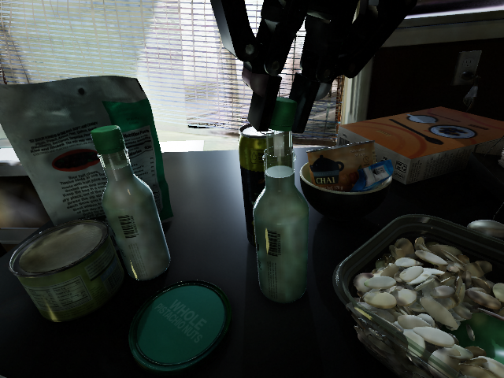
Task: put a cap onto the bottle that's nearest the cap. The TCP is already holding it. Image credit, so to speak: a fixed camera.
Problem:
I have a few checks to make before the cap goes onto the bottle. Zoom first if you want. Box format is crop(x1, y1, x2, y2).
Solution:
crop(230, 60, 330, 160)
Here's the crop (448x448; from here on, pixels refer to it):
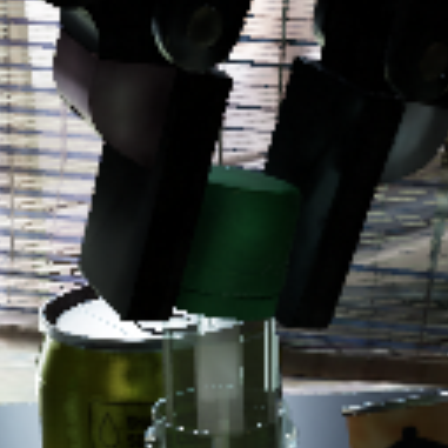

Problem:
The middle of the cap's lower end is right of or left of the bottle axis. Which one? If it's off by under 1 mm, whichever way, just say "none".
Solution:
Left

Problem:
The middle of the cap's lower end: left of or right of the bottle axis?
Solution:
Left

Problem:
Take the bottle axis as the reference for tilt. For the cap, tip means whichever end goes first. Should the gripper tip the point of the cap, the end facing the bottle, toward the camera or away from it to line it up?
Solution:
Away from it

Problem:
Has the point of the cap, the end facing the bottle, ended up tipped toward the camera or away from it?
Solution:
Toward the camera

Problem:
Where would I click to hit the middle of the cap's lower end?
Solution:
[201, 298]

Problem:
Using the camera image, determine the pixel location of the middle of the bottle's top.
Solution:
[218, 326]

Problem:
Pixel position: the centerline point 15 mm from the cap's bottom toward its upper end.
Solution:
[220, 205]

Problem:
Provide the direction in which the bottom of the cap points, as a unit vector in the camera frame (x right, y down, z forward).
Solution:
[-0.16, 0.88, 0.44]

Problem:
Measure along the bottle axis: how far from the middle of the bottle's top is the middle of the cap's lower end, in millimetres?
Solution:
5.9 mm

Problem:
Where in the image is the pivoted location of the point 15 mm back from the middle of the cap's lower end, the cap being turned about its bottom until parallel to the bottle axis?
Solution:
[198, 205]

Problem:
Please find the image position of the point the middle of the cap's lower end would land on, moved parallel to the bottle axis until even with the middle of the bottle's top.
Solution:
[202, 333]
